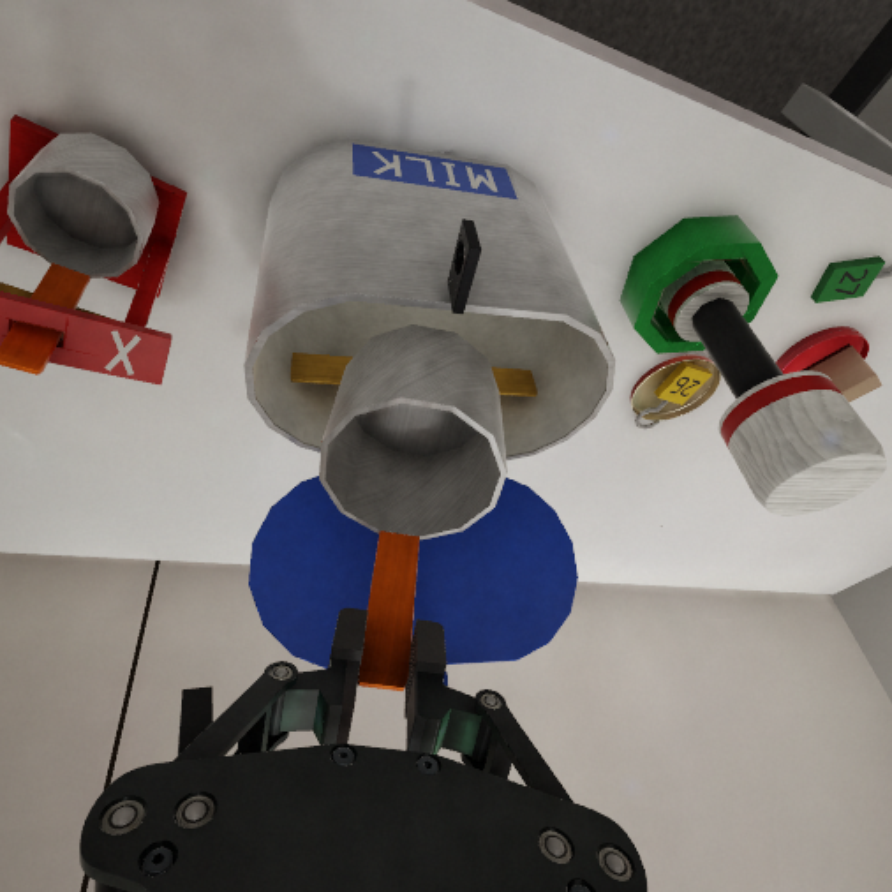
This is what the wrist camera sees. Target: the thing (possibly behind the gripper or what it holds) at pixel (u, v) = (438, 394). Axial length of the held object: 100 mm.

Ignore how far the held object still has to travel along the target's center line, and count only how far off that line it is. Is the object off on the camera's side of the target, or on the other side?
the camera's side
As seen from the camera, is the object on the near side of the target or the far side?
near
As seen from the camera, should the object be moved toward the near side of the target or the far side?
far
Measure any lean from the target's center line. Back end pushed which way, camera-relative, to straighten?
Away from the camera.
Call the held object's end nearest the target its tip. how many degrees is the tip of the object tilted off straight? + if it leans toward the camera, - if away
-14°
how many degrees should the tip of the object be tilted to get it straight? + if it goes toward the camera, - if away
+14°
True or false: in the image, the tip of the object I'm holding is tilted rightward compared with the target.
True
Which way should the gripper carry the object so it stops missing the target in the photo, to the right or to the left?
It should carry it to the right.
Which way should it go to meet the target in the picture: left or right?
Right
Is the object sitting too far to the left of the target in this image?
Yes
